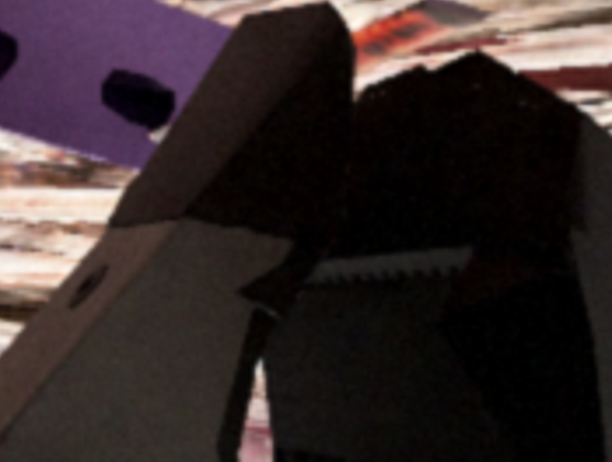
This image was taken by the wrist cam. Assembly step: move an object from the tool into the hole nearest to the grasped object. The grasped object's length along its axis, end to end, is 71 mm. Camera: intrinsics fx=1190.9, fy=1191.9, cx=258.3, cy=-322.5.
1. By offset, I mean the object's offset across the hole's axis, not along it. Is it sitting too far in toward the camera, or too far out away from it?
Too far out away from it
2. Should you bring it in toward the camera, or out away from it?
In toward the camera
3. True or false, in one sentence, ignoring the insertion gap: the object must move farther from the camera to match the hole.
False, it must not move farther from the camera.
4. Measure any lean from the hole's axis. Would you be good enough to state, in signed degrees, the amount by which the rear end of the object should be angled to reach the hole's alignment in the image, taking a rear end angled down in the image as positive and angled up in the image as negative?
+13°
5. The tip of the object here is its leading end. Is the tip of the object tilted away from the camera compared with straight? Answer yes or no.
yes
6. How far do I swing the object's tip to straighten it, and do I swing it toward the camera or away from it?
6°, toward the camera
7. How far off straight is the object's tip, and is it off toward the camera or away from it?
6°, away from the camera
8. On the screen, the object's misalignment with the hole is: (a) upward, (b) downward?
(b) downward
